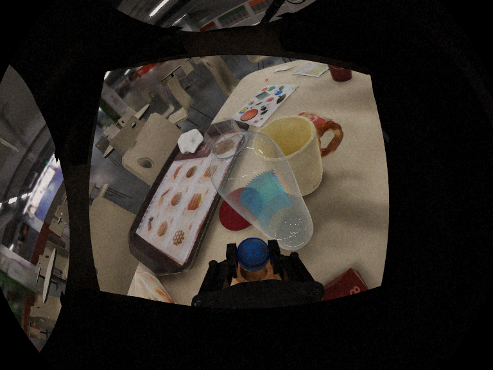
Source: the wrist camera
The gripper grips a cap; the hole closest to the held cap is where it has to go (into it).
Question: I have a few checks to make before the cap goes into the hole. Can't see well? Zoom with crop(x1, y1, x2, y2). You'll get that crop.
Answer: crop(200, 210, 300, 310)
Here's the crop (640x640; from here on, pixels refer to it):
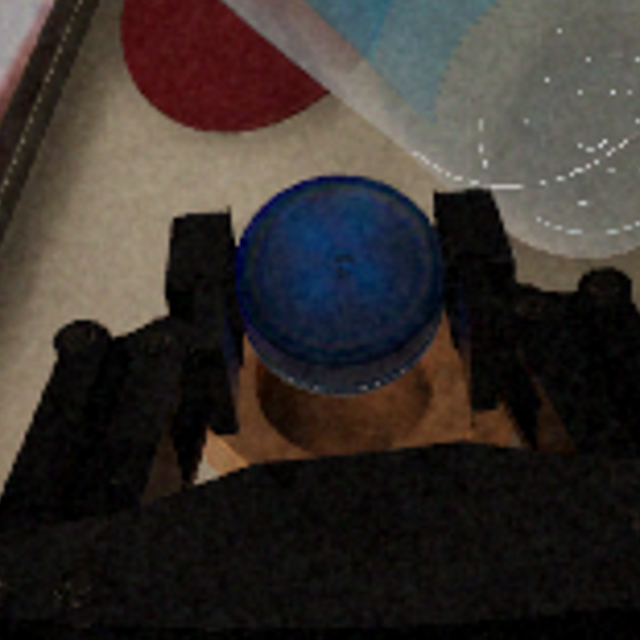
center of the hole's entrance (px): (344, 377)
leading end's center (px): (341, 302)
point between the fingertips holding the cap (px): (335, 232)
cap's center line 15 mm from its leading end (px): (339, 268)
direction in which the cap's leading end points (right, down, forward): [0.05, 0.68, 0.74]
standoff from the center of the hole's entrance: 34.8 mm
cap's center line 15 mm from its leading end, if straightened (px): (339, 257)
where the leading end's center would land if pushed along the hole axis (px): (343, 387)
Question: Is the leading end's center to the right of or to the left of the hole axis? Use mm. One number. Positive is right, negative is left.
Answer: -0.2
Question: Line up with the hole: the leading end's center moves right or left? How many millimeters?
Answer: right, 0.2 mm
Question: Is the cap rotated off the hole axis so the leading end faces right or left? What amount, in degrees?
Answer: 0 degrees
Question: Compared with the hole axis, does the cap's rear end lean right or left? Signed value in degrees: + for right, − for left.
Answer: 0
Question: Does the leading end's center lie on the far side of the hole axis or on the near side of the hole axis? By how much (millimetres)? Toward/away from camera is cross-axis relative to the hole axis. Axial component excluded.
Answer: near side, 2.1 mm
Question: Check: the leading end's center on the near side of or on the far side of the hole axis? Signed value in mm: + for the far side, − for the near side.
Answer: -2.1
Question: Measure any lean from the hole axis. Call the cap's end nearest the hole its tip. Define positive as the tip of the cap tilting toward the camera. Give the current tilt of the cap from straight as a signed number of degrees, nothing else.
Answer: -7
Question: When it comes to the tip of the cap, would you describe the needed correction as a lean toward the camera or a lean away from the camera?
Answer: Toward
